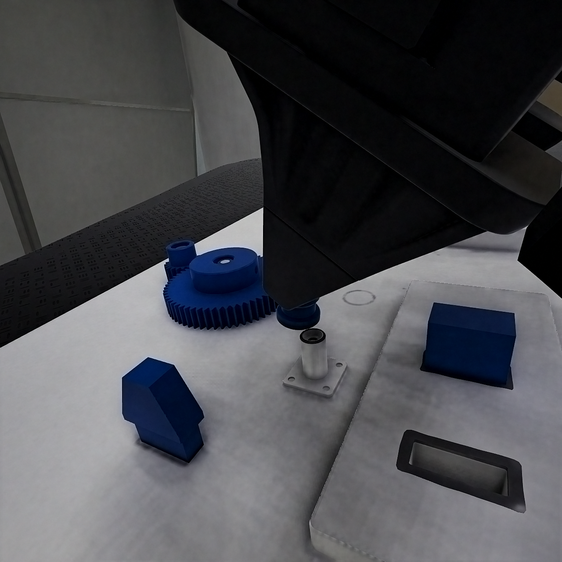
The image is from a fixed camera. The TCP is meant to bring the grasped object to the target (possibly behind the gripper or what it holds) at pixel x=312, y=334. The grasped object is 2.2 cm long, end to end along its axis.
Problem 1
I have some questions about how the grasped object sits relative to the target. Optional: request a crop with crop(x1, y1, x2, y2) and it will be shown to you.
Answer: crop(260, 270, 360, 370)
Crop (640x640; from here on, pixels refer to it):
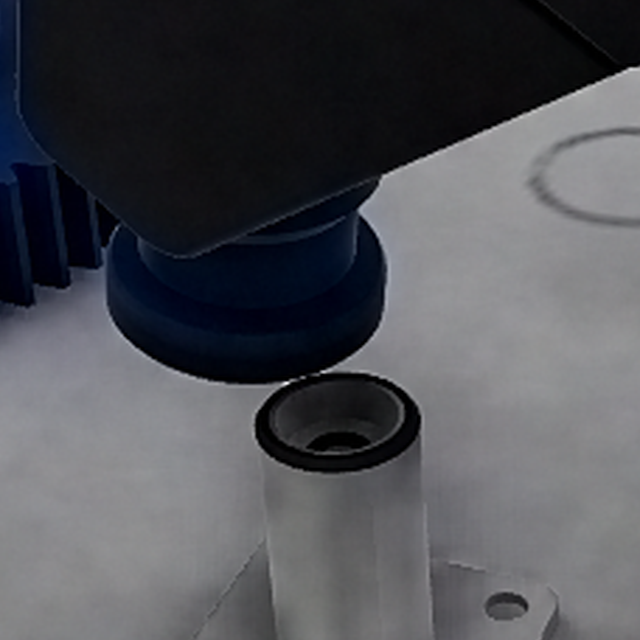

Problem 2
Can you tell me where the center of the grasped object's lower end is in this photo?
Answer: [244, 301]

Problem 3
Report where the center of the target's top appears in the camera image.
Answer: [336, 414]

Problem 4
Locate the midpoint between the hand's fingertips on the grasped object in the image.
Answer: [211, 126]

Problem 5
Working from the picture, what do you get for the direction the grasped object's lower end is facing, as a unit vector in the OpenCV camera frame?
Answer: [-0.01, 0.85, 0.52]

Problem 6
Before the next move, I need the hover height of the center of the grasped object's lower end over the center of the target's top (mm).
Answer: 2.7

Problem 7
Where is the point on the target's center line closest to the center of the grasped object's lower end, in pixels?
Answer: [332, 369]

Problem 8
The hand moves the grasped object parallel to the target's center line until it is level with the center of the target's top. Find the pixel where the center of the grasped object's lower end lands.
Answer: [248, 344]

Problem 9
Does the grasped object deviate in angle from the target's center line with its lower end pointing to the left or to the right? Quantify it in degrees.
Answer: 6.5° left

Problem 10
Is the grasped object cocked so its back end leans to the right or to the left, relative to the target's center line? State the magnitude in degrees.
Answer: 6.5° right

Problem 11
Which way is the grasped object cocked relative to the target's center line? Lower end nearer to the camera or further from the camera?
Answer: further

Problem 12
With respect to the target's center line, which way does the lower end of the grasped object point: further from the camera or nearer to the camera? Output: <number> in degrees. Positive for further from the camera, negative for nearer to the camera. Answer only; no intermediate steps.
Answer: 6.0

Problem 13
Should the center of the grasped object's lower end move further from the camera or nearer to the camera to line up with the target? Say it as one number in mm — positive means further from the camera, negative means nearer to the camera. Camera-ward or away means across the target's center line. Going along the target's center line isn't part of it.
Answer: -7.3

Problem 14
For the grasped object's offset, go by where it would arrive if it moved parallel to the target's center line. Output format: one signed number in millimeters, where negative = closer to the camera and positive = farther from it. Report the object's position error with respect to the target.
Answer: 7.3

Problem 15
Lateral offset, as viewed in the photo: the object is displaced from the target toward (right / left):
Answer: Left

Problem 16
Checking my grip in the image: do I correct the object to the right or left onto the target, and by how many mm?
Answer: Right, 4.2 mm

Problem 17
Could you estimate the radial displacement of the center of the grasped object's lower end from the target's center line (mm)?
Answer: 8.4
